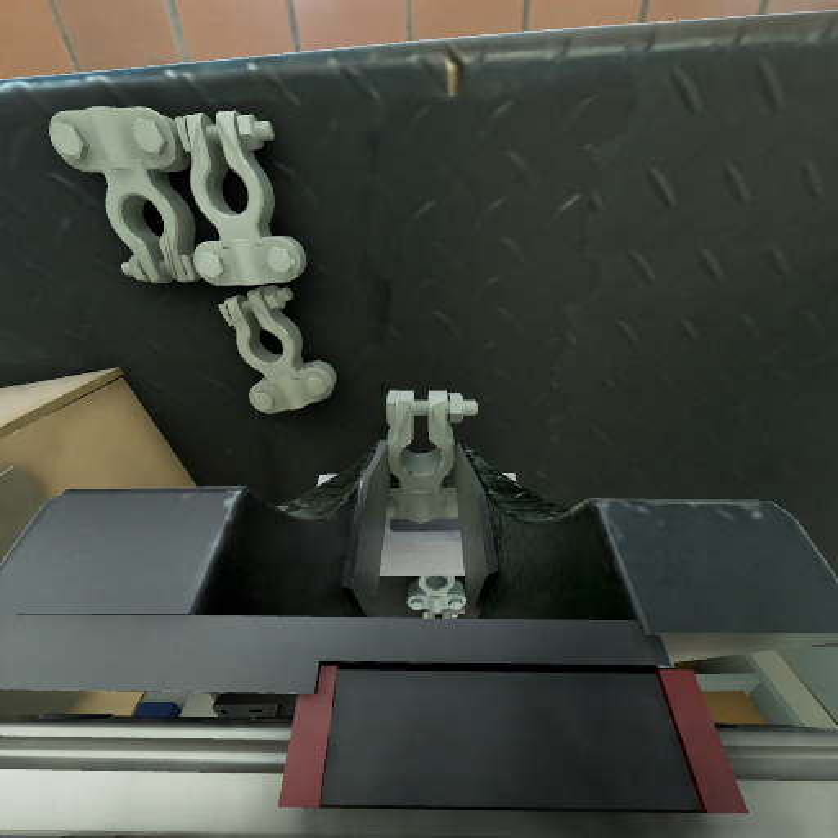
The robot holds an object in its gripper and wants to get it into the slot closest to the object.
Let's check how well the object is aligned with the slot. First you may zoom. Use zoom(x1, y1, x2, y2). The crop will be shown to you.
zoom(300, 290, 550, 540)
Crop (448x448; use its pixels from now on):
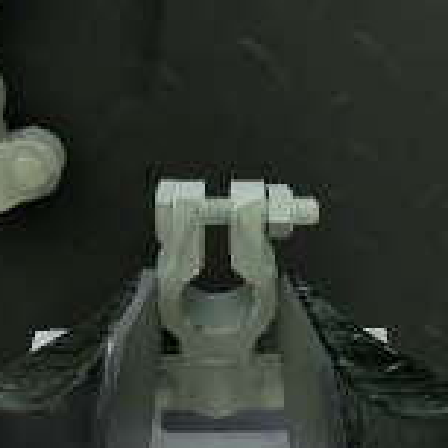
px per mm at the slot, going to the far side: 3.4
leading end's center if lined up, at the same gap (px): (244, 391)
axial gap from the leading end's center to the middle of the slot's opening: 4.6 mm
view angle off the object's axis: 43°
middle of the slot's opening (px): (244, 400)
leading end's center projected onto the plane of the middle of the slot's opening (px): (216, 403)
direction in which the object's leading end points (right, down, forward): [0.00, 0.85, 0.53]
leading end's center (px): (216, 394)
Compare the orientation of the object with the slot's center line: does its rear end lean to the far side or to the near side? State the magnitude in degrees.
far side, 13°
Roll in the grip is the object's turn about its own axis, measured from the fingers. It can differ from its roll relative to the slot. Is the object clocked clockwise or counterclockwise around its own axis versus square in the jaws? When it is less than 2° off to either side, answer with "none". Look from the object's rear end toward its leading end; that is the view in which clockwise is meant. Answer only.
none
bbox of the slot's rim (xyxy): [151, 370, 339, 432]
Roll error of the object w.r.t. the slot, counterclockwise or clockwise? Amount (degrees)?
counterclockwise, 1°
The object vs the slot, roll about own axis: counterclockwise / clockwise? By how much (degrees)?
counterclockwise, 1°
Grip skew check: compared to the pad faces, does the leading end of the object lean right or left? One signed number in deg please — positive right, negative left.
0
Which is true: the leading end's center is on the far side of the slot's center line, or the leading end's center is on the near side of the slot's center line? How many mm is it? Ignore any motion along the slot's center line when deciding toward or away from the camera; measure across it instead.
near side, 1.0 mm
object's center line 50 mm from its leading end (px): (217, 233)
